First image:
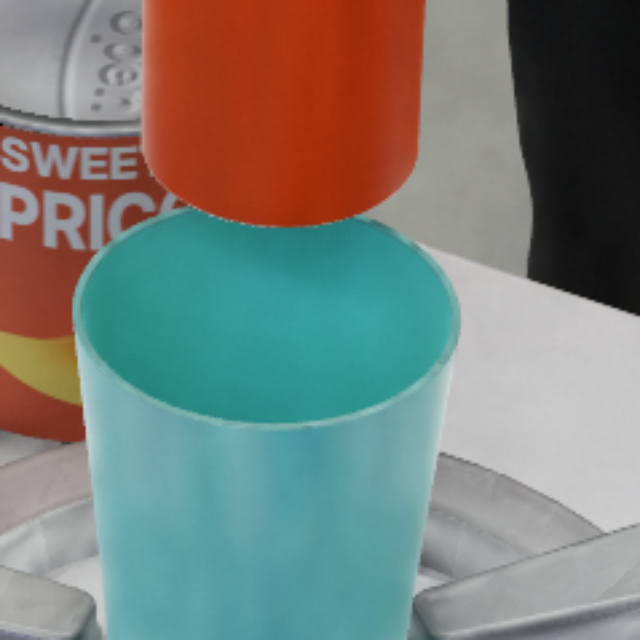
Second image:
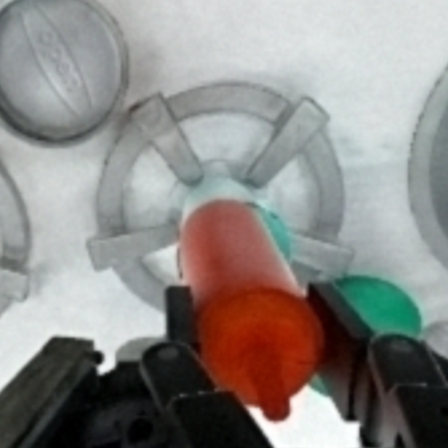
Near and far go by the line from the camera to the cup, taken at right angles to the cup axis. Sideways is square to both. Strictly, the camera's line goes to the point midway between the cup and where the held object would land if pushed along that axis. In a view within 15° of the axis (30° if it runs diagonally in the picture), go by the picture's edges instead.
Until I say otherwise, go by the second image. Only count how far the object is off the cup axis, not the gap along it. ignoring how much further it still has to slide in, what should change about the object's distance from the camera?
make it farther

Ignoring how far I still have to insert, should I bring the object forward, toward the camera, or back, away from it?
I should bring it back.

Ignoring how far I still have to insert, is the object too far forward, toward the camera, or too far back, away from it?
It's too far forward.

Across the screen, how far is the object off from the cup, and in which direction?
2 mm to the left

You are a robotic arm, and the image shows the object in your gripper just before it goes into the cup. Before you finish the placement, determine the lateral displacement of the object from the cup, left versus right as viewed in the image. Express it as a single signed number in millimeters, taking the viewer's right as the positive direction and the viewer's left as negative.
-2 mm
